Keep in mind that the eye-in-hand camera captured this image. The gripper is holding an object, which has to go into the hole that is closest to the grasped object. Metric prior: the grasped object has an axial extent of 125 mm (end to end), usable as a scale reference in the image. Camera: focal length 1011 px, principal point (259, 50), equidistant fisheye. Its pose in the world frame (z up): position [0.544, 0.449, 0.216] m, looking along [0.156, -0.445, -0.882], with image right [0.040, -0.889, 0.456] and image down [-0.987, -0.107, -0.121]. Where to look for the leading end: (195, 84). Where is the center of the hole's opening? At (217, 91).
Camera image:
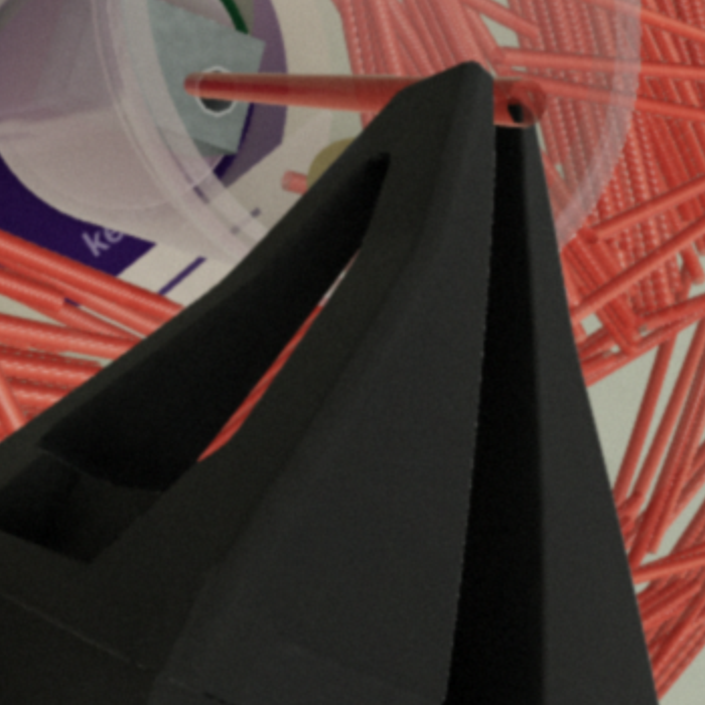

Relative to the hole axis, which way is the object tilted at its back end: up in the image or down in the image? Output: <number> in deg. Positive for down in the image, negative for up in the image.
5
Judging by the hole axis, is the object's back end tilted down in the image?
yes
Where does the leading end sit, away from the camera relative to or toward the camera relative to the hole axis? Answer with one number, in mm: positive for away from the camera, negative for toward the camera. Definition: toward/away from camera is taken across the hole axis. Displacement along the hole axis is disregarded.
-5.8
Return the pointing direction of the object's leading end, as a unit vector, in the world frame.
[0.12, -0.10, -0.99]
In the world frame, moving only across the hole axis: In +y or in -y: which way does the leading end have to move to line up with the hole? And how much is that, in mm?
6.3 mm -y
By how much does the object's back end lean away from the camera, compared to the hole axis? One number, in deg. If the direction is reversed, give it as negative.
-8
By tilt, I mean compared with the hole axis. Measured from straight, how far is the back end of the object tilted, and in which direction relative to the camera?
8°, toward the camera
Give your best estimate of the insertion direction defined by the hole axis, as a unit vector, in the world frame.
[0.00, 0.00, -1.00]
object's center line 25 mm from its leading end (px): (232, 86)
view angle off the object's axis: 17 deg
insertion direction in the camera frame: [-0.46, 0.12, 0.88]
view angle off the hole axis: 25 deg
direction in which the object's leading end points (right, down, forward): [-0.36, 0.01, 0.93]
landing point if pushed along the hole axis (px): (192, 85)
